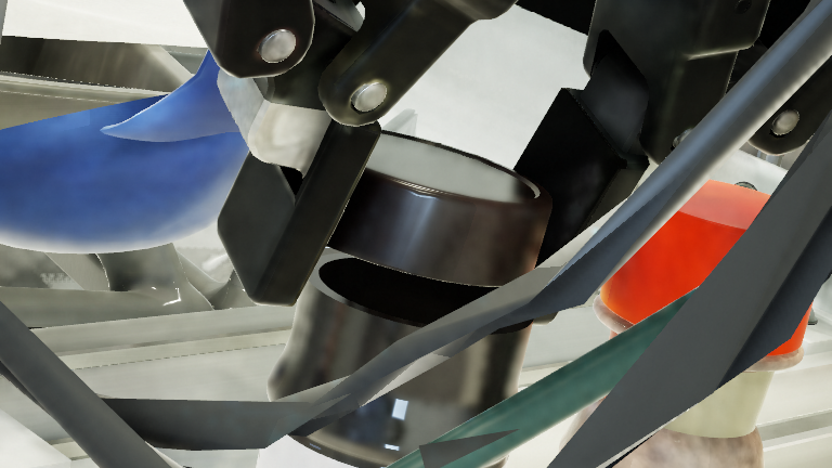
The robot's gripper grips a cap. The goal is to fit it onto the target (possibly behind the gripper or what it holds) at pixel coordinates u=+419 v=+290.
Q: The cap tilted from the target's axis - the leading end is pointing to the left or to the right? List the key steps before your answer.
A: Leading end at (402, 239)
10 mm back along its center line: (417, 183)
If it were straight, that would be at (414, 182)
The difference has a component of 3.9 px to the right
At about 6.03 px/mm, that's 3.9 / 6.03 = 0.6 mm
Its top leans asin(0.6 / 10) = 3° that way, so its leading end points to the left
Answer: left
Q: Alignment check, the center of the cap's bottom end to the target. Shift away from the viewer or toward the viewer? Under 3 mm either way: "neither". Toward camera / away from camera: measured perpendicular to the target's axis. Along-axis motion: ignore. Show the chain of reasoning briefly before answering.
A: Leading end at (402, 239), target at (419, 290)
Gap along the axis ≈ 9.4 mm
Pushed straight on, it lands at (391, 292)
Its miss has a component of 7.6 px toward the viewer
Scale that way ≈ 1.68 px/mm
Offset = 7.6 / 1.68 = 4.5 mm
Answer: away
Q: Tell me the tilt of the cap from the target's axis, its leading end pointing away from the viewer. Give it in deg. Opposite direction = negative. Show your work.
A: If it were straight, the cap would be seen about 75° from end-on
It's seen about 77° from end-on
Its top leans 77 - 75 = 2° away from the viewer, so its leading end points toward the viewer
Answer: -2
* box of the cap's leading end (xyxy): [272, 195, 531, 287]
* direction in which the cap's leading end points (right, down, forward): [-0.26, 0.94, 0.22]
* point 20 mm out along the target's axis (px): (443, 179)
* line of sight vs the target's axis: 74°
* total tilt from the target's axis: 4°
